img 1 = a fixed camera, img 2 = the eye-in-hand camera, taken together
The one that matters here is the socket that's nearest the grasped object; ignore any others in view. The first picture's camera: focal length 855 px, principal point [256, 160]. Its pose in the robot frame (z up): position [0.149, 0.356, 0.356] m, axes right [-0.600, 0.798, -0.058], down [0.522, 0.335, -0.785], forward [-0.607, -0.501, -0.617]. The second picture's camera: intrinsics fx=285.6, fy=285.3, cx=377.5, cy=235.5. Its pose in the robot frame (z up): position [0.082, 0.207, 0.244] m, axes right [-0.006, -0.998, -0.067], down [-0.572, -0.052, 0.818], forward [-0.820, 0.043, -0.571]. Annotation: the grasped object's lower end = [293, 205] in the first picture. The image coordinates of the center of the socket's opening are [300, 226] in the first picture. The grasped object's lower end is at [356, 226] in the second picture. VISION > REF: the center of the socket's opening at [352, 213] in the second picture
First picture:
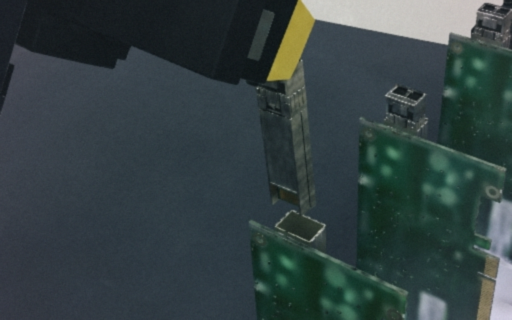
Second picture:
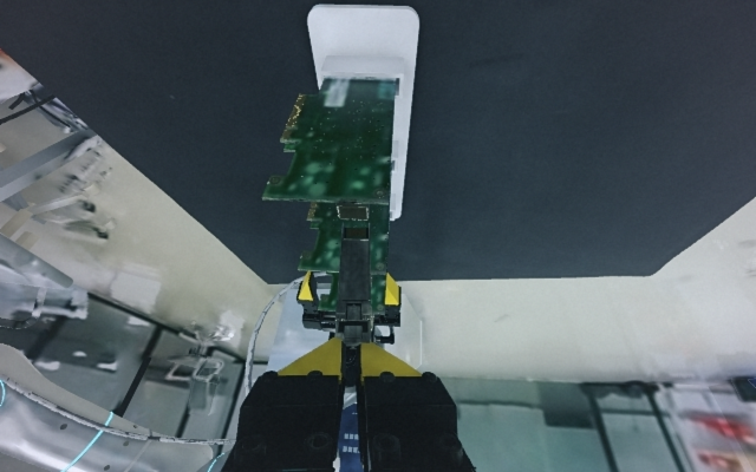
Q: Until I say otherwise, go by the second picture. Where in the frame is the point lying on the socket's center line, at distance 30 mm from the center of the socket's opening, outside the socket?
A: [345, 265]
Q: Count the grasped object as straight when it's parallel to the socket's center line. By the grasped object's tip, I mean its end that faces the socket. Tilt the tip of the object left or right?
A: Right
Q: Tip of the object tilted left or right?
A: Left
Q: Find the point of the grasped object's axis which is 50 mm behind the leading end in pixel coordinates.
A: [353, 329]
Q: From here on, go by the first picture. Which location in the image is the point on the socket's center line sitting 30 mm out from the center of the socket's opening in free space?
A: [297, 158]
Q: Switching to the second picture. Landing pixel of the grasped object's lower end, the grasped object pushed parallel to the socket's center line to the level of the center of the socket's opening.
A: [358, 213]
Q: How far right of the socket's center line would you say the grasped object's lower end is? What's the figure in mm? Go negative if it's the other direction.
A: 2.7
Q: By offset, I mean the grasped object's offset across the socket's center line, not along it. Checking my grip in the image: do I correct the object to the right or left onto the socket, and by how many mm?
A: Left, 2.7 mm
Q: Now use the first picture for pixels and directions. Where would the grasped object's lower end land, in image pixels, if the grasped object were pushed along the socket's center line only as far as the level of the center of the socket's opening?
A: [294, 222]
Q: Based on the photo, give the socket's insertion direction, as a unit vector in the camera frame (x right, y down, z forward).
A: [0.06, 0.78, 0.62]
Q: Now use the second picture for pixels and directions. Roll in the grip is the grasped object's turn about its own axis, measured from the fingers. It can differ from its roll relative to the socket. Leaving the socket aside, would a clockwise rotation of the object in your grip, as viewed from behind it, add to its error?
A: No
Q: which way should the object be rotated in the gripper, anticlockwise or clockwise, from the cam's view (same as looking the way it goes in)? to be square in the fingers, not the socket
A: clockwise
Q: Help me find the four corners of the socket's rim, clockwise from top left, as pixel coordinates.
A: [337, 206], [366, 207], [367, 219], [340, 218]
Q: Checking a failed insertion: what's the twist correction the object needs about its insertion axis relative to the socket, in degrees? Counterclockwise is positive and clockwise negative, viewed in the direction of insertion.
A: 3°
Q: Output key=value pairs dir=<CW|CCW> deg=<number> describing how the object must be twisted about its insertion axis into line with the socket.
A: dir=CCW deg=3
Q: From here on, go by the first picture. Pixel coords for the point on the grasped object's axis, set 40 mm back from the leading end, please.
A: [282, 106]
